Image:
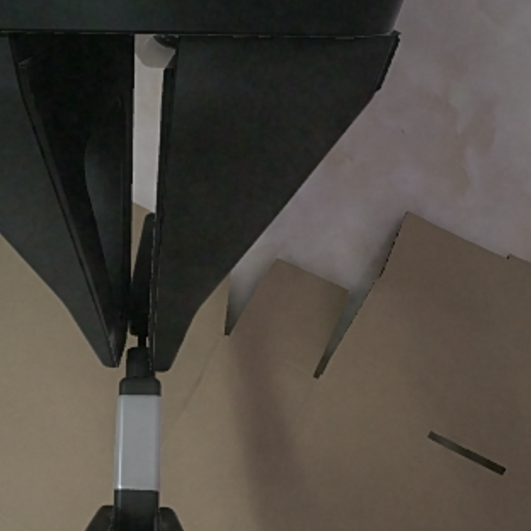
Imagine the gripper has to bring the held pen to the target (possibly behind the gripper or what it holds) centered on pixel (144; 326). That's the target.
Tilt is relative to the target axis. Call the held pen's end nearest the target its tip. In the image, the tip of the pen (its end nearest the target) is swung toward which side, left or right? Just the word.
left
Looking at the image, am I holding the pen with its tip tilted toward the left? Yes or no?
Yes
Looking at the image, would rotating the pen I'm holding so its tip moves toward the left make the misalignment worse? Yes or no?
Yes
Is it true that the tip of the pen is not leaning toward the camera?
No
